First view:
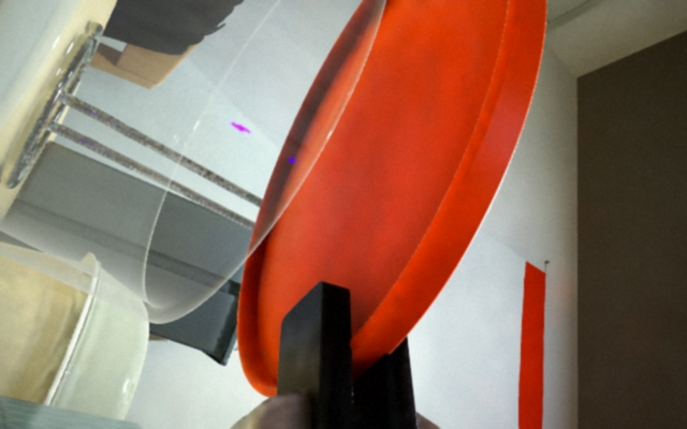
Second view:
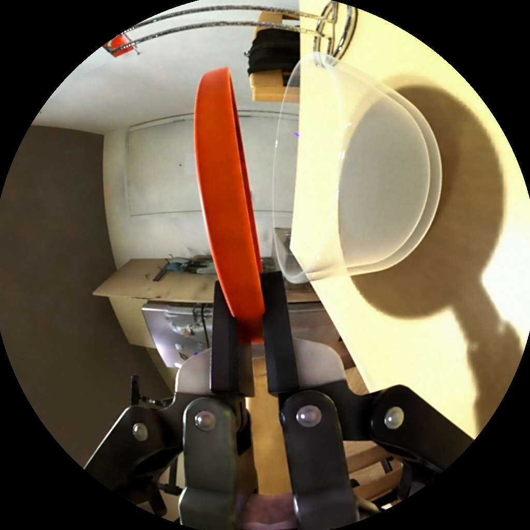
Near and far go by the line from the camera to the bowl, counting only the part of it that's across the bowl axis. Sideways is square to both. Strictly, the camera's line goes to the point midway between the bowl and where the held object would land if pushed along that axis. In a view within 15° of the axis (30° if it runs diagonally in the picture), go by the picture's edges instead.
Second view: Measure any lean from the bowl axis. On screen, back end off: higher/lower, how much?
Lower, 11°
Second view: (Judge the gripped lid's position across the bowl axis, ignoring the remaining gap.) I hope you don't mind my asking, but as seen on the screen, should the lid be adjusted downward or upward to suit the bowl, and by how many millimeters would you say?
Upward, 26.6 mm
